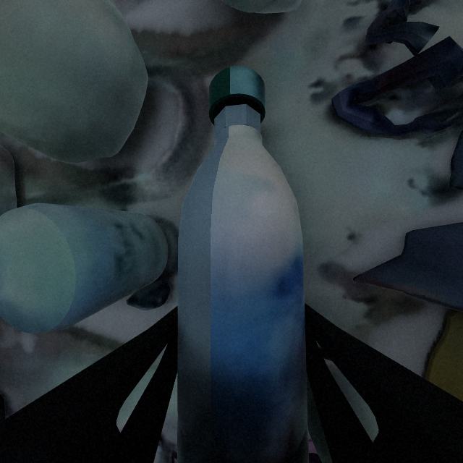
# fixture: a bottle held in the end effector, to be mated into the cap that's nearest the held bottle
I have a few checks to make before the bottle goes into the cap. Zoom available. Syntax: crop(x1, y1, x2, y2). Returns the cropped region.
crop(100, 10, 360, 270)
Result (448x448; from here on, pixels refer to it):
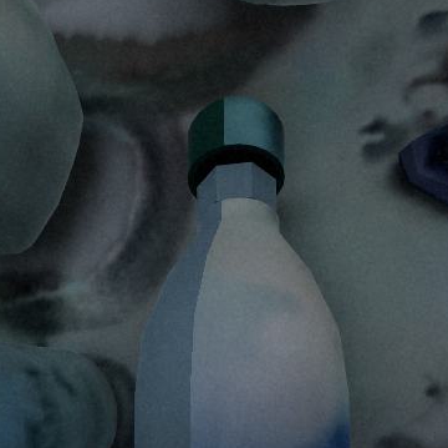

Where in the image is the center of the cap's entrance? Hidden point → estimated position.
(236,184)

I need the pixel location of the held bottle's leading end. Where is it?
(237,195)

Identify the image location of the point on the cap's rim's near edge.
(235,149)

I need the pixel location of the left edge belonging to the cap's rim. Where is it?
(193,185)

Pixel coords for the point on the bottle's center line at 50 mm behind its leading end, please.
(238,334)

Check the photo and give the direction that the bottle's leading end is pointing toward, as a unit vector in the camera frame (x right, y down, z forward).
[-0.01, -1.00, 0.04]

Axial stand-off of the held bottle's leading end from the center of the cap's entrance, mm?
4 mm

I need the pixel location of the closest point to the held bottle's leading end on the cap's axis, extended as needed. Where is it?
(236,194)

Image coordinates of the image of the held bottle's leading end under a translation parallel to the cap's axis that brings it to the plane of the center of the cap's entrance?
(237,184)

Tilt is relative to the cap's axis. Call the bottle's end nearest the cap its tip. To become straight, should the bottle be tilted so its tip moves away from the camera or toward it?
It should be tilted so its tip moves toward the camera.

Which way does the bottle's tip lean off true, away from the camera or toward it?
Away

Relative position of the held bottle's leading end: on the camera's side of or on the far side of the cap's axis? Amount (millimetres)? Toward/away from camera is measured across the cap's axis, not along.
0 mm

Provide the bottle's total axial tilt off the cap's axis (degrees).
5°
